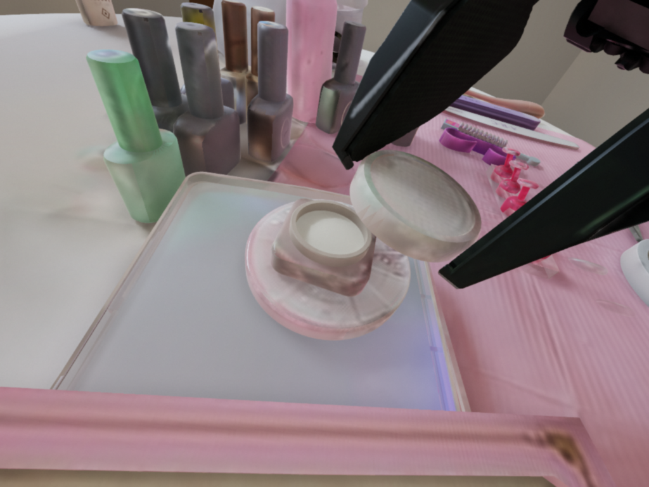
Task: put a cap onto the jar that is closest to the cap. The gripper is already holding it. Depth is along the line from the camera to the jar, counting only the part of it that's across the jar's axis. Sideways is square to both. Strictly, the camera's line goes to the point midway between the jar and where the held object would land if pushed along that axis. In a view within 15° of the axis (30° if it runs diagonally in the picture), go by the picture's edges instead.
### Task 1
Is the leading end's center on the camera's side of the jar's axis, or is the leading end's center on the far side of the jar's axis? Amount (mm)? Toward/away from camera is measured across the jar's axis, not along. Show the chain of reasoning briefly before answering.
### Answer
Leading end at (407, 210), jar at (331, 226)
Gap along the axis ≈ 17.6 mm
Pushed straight on, it lands at (383, 255)
Its miss has a component of 7.9 px towards the camera
Scale that way ≈ 2.3 px/mm
Offset = 7.9 / 2.3 = 3.4 mm
=> 3.4 mm to the camera's side
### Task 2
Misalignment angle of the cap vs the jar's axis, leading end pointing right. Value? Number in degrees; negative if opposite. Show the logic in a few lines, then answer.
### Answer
Leading end at (407, 210)
10 mm back along its center line: (432, 179)
If it were straight, that would be at (426, 175)
The difference has a component of 6.7 px right
At about 4.68 px/mm, that's 6.7 / 4.68 = 1.4 mm
Its top leans asin(1.4 / 10) = 8° that way, so its leading end points left
=> -8
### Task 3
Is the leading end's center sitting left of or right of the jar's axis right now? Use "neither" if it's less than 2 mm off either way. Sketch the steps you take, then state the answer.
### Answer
Leading end at (407, 210), jar at (331, 226)
Gap along the axis ≈ 17.6 mm
Pushed straight on, it lands at (383, 255)
Its miss has a component of 58.6 px right
Scale that way ≈ 3.33 px/mm
Offset = 58.6 / 3.33 = 17.6 mm
=> Right
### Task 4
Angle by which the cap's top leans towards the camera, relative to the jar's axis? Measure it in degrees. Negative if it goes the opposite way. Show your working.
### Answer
Leading end at (407, 210)
10 mm back along its center line: (432, 179)
If it were straight, that would be at (426, 175)
The difference has a component of 0.5 px towards the camera
At about 2.25 px/mm, that's 0.5 / 2.25 = 0.2 mm
Its top leans asin(0.2 / 10) = 1° that way, so its leading end points away from the camera
=> 1
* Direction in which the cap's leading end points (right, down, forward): [-0.30, 0.59, 0.75]
